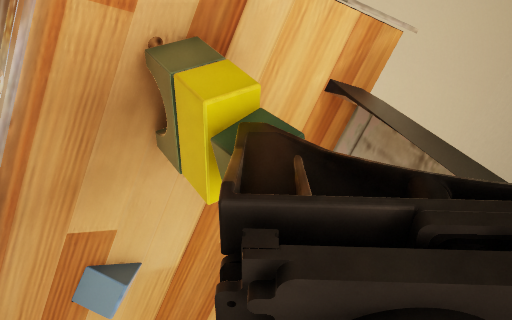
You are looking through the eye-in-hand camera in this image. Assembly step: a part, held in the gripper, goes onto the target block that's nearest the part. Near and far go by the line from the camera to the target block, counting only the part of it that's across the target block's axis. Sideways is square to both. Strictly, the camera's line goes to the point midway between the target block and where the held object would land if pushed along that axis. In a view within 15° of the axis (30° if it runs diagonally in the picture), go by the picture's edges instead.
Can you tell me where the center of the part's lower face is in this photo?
(240, 146)
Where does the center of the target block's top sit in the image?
(233, 149)
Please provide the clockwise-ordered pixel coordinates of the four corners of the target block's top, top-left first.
(203, 102), (262, 84), (257, 185), (208, 206)
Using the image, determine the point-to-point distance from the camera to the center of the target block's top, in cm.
21.2 cm
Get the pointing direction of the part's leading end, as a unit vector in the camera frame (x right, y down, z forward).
[-0.63, -0.46, 0.63]
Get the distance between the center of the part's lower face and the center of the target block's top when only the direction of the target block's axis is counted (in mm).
2.0 mm
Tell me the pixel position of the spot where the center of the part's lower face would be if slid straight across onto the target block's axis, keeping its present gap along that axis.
(236, 151)
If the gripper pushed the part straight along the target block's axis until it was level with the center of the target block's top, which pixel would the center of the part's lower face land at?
(238, 143)
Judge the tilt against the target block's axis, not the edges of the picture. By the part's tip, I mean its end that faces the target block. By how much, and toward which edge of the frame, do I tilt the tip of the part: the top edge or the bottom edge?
6° toward the top edge
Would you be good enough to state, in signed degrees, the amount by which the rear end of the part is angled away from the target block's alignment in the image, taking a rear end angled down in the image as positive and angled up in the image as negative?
-6°
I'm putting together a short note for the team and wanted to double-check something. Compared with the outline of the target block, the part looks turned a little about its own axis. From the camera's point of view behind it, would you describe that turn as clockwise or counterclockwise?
Counterclockwise
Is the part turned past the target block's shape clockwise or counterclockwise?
counterclockwise
